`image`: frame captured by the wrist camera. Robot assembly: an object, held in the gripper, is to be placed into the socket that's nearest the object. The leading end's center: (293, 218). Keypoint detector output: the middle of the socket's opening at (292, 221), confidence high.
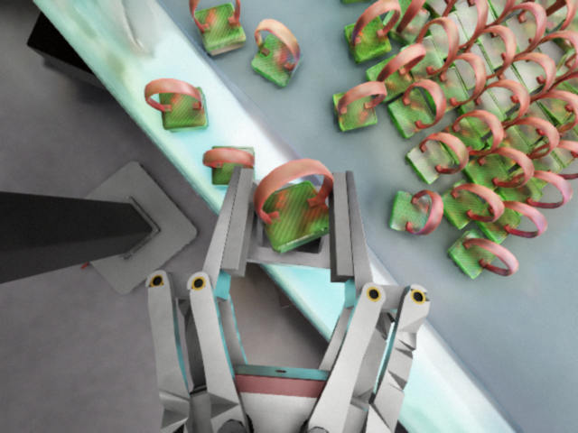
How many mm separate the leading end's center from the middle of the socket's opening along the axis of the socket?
Unclear at this size: about 0 to 17 mm. A closer look would help.

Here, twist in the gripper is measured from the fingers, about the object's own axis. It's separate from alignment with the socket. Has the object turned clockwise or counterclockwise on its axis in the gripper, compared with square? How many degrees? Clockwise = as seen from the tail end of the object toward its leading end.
Counterclockwise, 28 deg

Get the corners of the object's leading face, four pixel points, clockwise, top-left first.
(253, 207), (309, 187), (337, 230), (275, 256)

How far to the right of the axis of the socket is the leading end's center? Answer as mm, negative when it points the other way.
1.3

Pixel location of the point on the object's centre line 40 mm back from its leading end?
(294, 179)

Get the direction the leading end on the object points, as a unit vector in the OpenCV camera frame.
[0.01, 0.54, 0.84]

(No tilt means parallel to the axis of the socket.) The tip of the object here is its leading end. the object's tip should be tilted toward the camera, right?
no

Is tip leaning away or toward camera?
toward

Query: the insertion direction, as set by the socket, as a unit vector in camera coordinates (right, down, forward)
[0.02, 0.28, 0.96]

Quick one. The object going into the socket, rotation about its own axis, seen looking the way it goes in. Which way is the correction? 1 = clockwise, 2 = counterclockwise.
1

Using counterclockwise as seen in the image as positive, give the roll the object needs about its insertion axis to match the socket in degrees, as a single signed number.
-31

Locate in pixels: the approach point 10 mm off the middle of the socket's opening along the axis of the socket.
(291, 217)

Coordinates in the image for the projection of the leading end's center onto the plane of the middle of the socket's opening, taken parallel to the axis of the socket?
(293, 221)

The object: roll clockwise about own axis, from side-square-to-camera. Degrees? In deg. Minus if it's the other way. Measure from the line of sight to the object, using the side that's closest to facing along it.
-26
